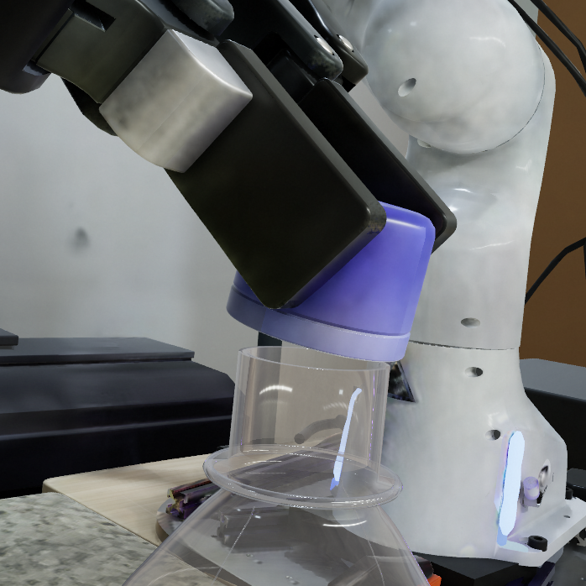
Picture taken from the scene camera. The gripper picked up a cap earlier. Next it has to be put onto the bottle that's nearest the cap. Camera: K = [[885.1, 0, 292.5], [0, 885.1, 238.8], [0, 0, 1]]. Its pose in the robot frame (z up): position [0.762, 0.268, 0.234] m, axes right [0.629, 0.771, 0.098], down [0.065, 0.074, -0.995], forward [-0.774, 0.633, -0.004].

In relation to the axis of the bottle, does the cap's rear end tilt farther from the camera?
No
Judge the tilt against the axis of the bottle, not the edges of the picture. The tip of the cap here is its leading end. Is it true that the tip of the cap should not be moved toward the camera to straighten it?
No
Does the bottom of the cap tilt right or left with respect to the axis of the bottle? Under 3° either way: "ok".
Left
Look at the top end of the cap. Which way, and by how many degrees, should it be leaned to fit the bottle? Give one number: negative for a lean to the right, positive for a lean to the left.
+9.4°
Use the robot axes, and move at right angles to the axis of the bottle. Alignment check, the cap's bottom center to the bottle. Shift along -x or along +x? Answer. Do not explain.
+x
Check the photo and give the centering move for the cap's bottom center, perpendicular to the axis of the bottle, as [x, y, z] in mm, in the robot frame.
[0.8, -0.2, 0.0]
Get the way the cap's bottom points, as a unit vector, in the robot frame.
[-0.17, -0.07, -0.98]
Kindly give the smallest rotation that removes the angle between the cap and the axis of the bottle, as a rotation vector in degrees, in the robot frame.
[4, -10, 0]
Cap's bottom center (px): (314, 331)
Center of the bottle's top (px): (314, 357)
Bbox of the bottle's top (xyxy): [238, 345, 390, 371]
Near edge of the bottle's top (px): (313, 369)
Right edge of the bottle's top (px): (390, 365)
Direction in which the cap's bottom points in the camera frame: [-0.26, 0.96, 0.09]
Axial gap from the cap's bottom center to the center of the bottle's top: 4.3 mm
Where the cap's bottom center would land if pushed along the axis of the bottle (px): (312, 357)
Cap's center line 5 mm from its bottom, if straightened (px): (317, 301)
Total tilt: 10.5°
